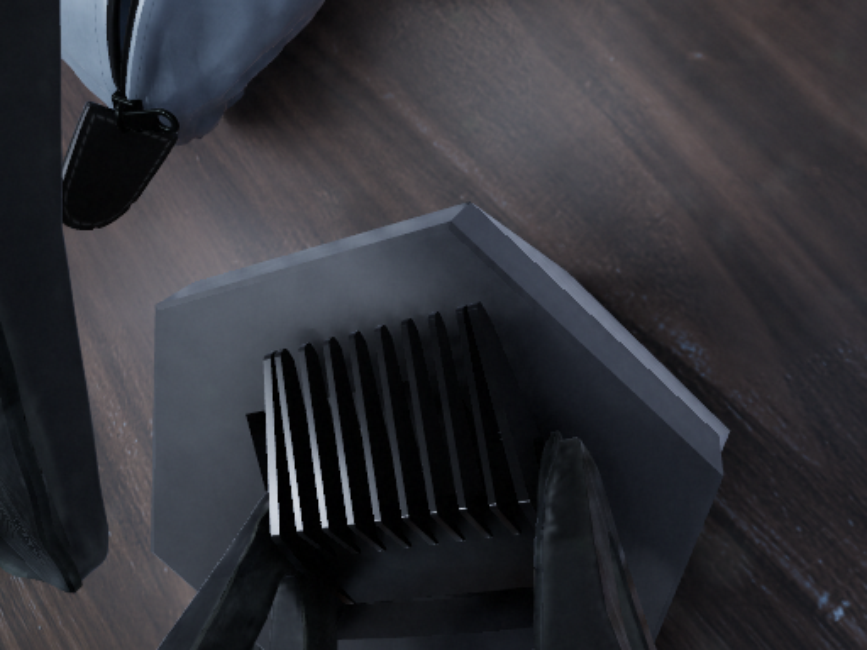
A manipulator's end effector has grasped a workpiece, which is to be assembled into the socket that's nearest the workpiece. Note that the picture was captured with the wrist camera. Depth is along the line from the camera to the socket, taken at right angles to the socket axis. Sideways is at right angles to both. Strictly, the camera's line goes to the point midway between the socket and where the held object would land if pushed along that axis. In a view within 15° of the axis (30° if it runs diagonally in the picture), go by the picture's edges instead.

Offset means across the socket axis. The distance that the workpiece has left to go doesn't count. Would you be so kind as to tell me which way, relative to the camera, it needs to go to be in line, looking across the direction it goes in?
Away from the camera
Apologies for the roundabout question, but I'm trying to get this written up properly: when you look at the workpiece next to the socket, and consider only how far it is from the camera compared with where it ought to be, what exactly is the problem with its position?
It's too close to the camera
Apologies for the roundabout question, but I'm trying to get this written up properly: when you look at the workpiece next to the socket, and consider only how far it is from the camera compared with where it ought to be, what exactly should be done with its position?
Move it farther from the camera
